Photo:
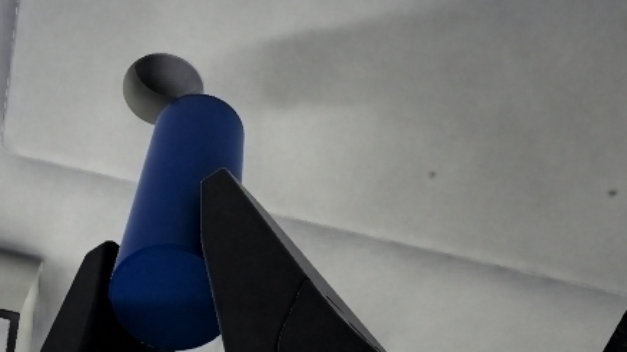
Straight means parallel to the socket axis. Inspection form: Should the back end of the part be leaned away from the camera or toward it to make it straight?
The back end should be leaned 5° away from the camera.

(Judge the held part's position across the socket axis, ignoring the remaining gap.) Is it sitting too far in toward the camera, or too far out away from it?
Too far in toward the camera

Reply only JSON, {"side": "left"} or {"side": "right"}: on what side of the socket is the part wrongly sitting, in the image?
{"side": "right"}

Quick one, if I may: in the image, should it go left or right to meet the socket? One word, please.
left
